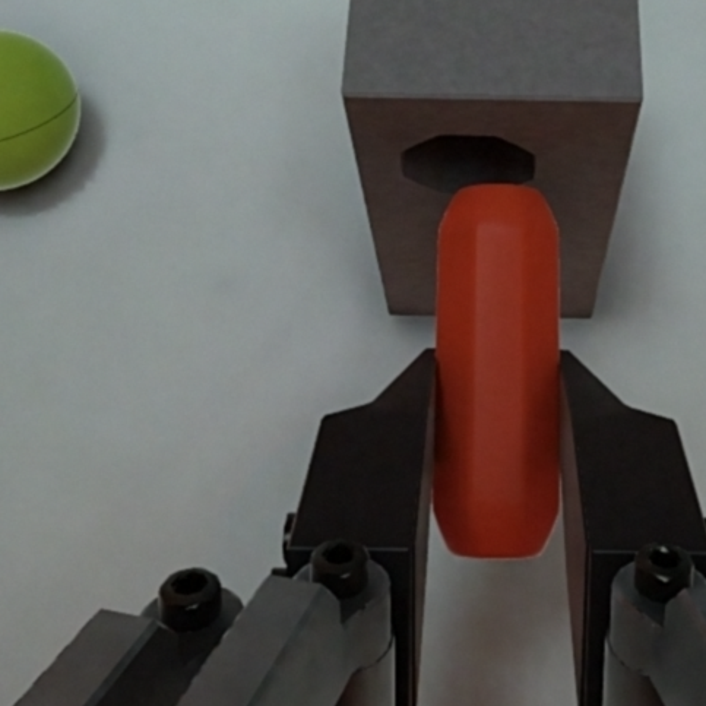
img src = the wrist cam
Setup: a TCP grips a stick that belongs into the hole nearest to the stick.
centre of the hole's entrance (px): (468,166)
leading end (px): (498,191)
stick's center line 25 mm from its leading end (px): (497,362)
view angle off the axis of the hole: 64°
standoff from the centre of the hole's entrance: 7.1 mm
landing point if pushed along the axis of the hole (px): (499,149)
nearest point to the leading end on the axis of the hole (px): (466,207)
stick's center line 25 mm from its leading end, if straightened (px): (496,355)

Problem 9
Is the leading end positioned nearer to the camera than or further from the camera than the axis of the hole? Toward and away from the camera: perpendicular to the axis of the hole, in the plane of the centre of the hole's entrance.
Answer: nearer

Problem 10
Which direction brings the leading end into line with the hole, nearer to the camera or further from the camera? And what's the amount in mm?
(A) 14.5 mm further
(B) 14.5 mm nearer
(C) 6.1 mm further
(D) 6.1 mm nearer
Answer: C

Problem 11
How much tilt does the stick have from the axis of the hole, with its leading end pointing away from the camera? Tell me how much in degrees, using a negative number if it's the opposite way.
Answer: -12

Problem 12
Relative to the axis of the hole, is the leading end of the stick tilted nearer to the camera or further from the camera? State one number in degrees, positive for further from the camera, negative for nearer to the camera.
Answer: -12
